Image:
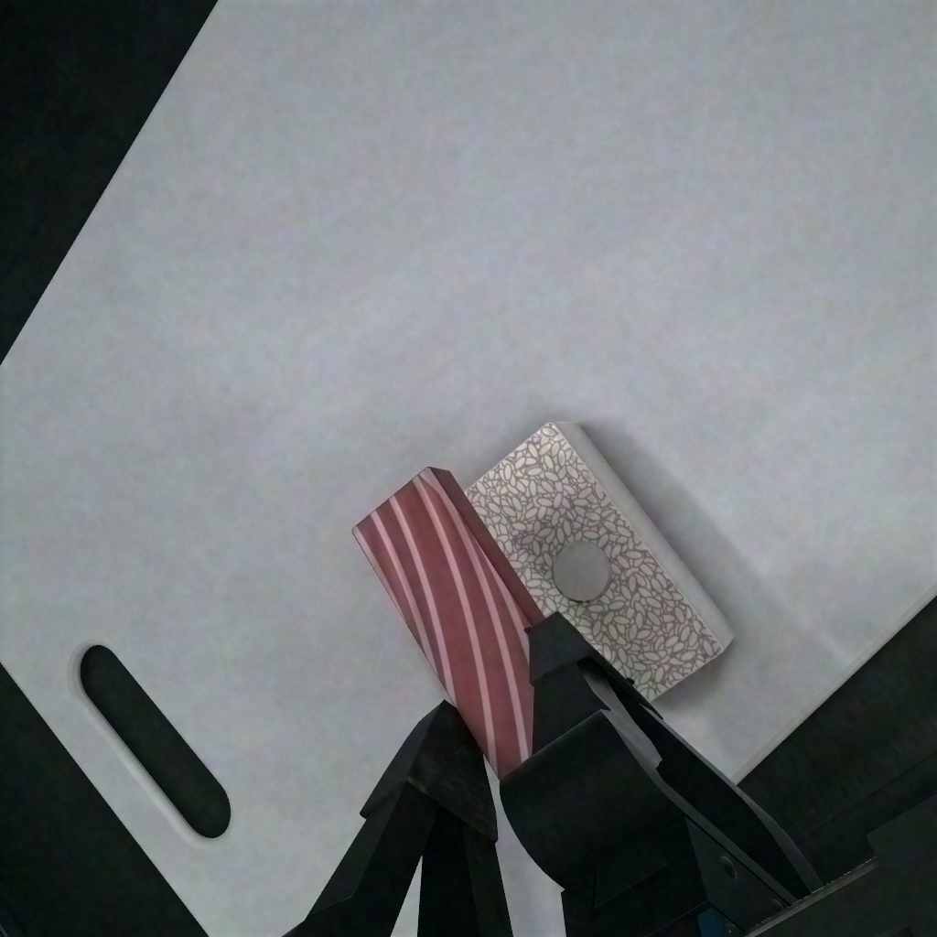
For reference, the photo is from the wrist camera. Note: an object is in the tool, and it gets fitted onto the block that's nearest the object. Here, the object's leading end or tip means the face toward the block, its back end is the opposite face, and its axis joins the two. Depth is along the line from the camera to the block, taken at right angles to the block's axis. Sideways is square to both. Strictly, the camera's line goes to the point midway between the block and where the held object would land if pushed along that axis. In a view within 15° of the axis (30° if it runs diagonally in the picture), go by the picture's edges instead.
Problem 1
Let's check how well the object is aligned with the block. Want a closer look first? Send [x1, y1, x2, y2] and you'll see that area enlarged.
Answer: [240, 377, 800, 937]
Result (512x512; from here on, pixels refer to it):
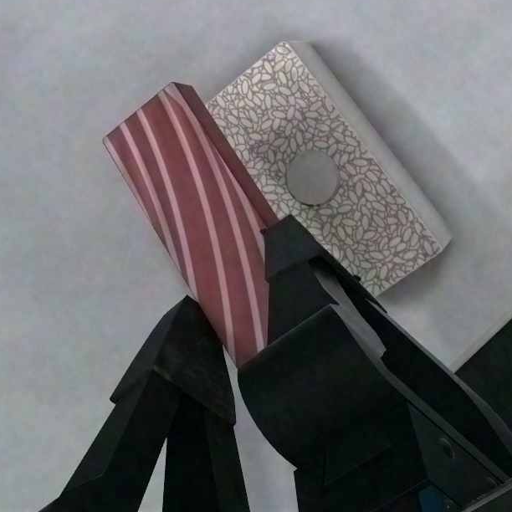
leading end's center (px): (234, 238)
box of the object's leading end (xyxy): [120, 81, 368, 411]
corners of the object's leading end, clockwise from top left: (120, 141), (190, 81), (368, 353), (283, 411)
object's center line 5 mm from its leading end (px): (225, 239)
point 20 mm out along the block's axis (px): (287, 189)
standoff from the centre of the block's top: 0.0391 m
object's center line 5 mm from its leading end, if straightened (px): (226, 242)
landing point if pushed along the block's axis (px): (287, 210)

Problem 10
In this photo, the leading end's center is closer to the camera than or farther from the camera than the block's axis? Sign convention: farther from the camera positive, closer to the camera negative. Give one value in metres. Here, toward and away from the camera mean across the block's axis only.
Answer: 0.0105

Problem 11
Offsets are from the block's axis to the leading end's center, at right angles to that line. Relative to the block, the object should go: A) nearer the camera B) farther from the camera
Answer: A

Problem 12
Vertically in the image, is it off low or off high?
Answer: Low

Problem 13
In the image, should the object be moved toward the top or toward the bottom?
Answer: Top

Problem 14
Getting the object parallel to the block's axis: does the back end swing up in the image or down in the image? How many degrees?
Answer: down, 9°

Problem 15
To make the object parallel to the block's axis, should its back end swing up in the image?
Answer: no
